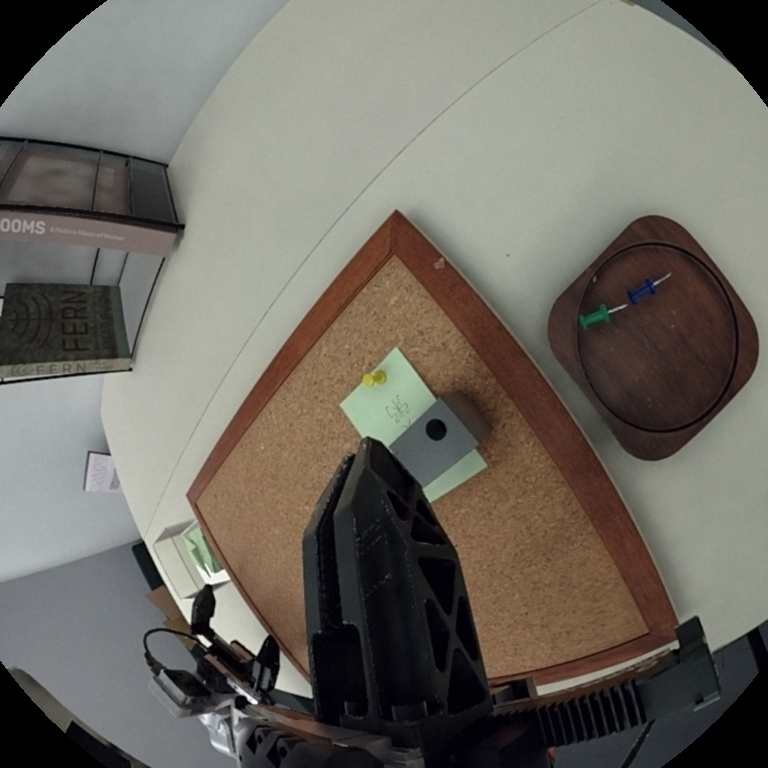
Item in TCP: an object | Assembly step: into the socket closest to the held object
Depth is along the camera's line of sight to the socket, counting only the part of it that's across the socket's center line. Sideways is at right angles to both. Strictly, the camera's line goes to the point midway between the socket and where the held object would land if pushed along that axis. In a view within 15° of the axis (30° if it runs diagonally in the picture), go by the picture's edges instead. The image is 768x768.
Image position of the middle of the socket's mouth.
[435, 429]
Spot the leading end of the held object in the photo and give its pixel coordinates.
[399, 451]
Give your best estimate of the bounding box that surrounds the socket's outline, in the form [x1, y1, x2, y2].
[425, 418, 446, 440]
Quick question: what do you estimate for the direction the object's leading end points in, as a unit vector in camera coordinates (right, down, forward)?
[0.52, -0.12, 0.84]
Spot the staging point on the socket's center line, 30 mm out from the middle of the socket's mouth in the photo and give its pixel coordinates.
[401, 449]
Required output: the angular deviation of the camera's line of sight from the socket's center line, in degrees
26°
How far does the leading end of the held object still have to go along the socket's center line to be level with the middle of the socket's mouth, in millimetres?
29 mm
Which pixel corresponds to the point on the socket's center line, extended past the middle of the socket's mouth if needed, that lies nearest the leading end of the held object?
[403, 448]
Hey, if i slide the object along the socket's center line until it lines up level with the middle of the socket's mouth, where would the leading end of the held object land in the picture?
[432, 432]
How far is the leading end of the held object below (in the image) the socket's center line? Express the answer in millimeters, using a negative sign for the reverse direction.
0
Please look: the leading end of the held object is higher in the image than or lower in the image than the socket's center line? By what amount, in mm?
0 mm
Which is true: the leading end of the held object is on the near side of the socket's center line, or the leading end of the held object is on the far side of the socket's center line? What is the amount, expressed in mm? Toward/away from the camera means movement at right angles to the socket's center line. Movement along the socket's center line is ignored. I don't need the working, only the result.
Far side, 2 mm
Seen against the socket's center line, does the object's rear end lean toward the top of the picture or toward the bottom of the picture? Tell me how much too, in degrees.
Hard to tell from this view: somewhere between 20° up and 8° down. A closer look or another angle would help.
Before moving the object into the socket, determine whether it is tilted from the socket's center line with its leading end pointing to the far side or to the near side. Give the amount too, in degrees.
Unclear from this view: somewhere between 17° to the near side and 11° to the far side. A closer look or another angle would help.
